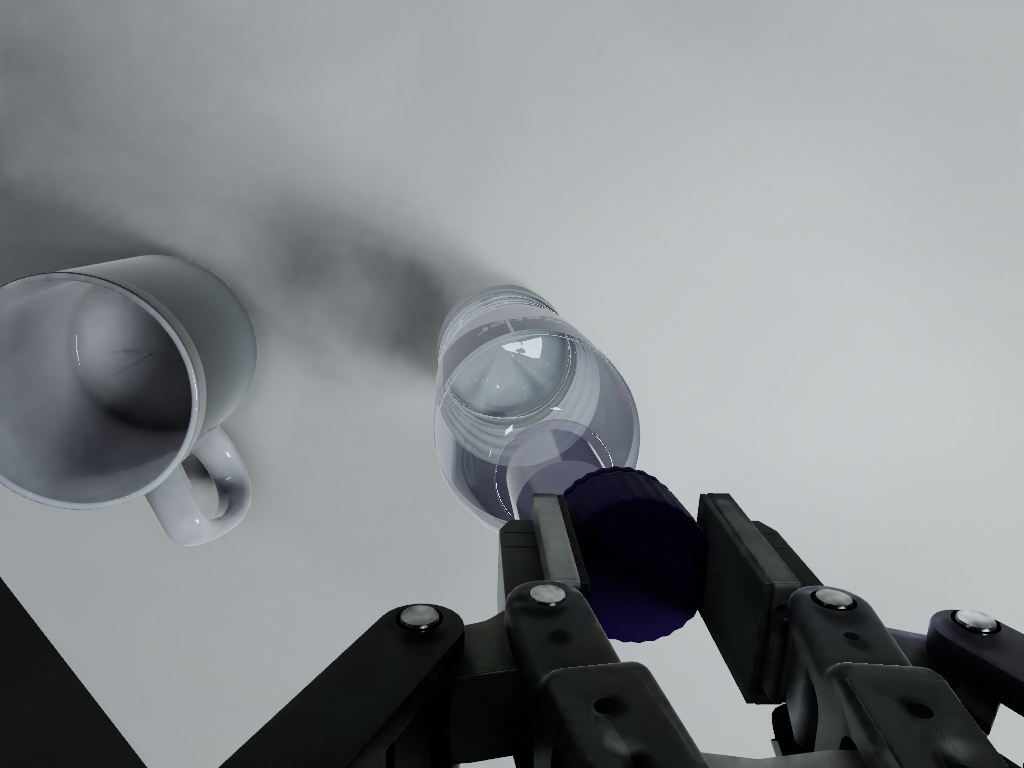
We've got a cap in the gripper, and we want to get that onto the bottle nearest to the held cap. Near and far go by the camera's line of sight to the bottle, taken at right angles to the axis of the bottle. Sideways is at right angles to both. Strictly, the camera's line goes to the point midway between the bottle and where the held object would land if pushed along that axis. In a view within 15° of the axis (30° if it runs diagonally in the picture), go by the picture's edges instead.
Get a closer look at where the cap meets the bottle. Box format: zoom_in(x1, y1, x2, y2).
zoom_in(440, 360, 720, 640)
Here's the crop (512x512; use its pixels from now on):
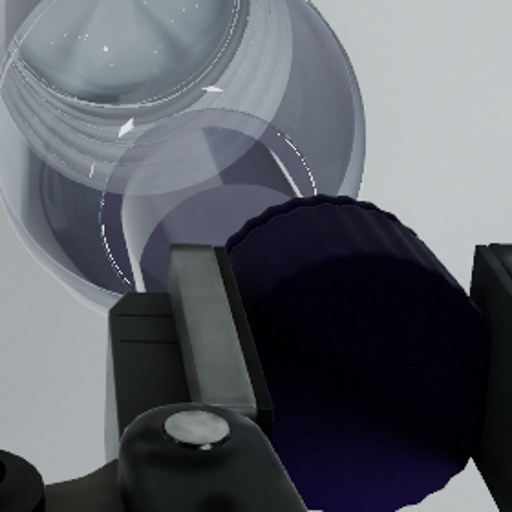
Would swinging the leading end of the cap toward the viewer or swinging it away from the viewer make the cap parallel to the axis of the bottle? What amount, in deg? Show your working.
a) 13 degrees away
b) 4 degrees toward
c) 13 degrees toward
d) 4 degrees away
Leading end at [320, 311]
20 mm back along its center line: [353, 371]
If it were straight, that would be at [358, 384]
The difference has a component of 13.0 px toward the viewer
At about 8.45 px/mm, that's 13.0 / 8.45 = 1.5 mm
Its tail end leans asin(1.5 / 20) = 4° that way, so its leading end points away from the viewer
So: b
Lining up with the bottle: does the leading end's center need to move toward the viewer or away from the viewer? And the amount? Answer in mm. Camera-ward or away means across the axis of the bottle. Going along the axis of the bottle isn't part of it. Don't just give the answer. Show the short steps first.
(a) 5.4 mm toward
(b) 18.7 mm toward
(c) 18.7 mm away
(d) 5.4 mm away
Leading end at [320, 311], bottle at [211, 216]
Gap along the axis ≈ 30.5 mm
Pushed straight on, it lands at [275, 227]
Its miss has a component of 36.5 px away from the viewer
Scale that way ≈ 6.7 px/mm
Offset = 36.5 / 6.7 = 5.4 mm
So: a
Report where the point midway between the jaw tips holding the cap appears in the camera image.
[345, 333]
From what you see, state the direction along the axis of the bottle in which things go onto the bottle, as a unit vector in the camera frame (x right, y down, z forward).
[-0.08, -0.22, 0.97]
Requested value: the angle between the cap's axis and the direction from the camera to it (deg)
21
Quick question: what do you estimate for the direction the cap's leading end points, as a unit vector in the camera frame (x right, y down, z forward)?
[-0.06, -0.15, 0.99]
